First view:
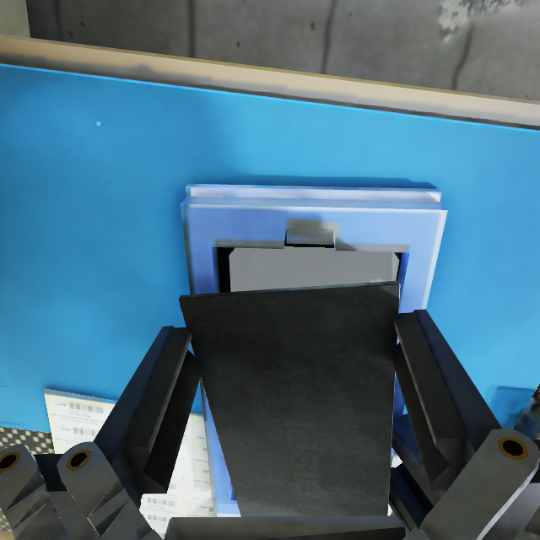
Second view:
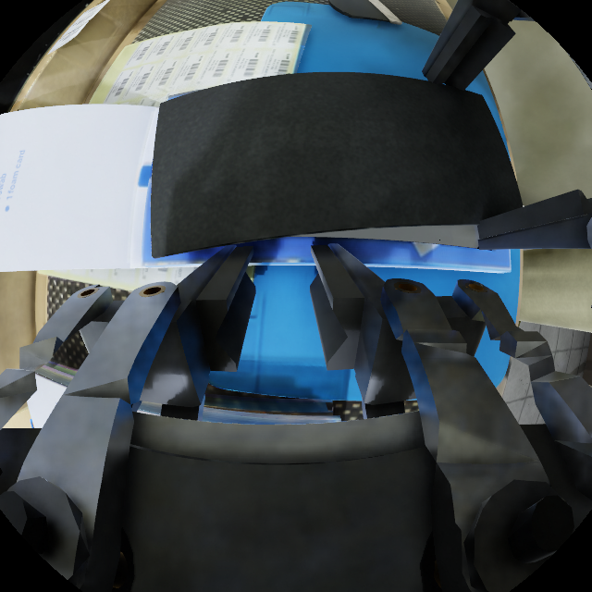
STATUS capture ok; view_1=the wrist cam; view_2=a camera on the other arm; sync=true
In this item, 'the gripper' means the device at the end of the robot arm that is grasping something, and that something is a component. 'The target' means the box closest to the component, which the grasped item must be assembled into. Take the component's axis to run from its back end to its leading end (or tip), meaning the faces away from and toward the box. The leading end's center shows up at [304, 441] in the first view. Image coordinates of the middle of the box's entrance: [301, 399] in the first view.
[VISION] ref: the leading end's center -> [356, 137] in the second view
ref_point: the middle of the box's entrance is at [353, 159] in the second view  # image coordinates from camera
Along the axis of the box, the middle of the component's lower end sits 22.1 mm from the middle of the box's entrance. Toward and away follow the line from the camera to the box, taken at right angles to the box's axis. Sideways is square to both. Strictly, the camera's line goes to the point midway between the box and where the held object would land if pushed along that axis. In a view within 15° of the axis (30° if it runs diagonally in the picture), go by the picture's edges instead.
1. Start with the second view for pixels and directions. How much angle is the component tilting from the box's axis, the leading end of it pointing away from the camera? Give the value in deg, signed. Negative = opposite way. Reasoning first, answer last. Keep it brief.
Leading end at [356, 137]
10 mm back along its center line: [361, 123]
If it were straight, that would be at [362, 123]
The difference has a component of 0.5 px closer to the camera
At about 1.87 px/mm, that's 0.5 / 1.87 = 0.3 mm
Its back end leans asin(0.3 / 10) = 2° that way, so its leading end points farther from the camera
=> 2

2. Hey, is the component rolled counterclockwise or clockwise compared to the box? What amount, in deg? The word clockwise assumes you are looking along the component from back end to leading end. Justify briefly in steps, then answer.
Across its leading end, its midline runs from [153, 170] to [505, 154]
Matched to the box, that would run from [156, 151] to [510, 171]
So it's rolled about 7° counterclockwise
=> counterclockwise, 7°

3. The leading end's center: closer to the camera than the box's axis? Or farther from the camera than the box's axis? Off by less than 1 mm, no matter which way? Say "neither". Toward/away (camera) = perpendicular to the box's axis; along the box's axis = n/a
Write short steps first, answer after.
The second view: leading end at [356, 137], box at [353, 159]
The first view: leading end at [304, 441], box at [301, 399]
Let g be the gap along the axis, d the offset away from the second view's camera, and s the offset to the right in the second view
s ≈ -3.2 mm
In the second view it looks 9.4 mm out along the axis: 0.54 g + 0.84 d + 0.02 s = 9.4
In the first view it looks 18.9 mm out along the axis: 0.72 g - 0.32 d - 0.61 s = 18.9
Solving: g = 22.2 mm, d = -3.0 mm
=> closer

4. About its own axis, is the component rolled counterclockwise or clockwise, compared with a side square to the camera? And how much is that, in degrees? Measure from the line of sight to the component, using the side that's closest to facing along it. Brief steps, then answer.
Across its leading end, its midline runs from [153, 170] to [505, 154]
Square to the camera, that would run from [179, 98] to [513, 227]
So it's rolled about 28° counterclockwise
=> counterclockwise, 28°

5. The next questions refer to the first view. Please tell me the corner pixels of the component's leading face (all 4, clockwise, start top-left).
[178, 295], [399, 280], [386, 537], [247, 536]

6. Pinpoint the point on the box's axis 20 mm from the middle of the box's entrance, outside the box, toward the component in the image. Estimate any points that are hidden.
[301, 431]

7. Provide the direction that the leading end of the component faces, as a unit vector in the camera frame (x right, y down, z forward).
[0.06, -0.51, 0.86]

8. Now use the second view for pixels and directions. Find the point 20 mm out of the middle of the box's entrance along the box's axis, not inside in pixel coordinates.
[364, 138]

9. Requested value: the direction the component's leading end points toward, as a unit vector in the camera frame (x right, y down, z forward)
[0.01, -0.04, 1.00]

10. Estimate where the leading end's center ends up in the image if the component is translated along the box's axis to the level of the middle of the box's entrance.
[345, 161]

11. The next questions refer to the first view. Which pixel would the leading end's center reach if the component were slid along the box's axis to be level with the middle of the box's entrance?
[303, 404]

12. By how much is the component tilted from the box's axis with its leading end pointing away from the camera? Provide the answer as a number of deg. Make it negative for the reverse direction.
-3

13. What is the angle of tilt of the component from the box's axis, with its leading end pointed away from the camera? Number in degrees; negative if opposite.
-3
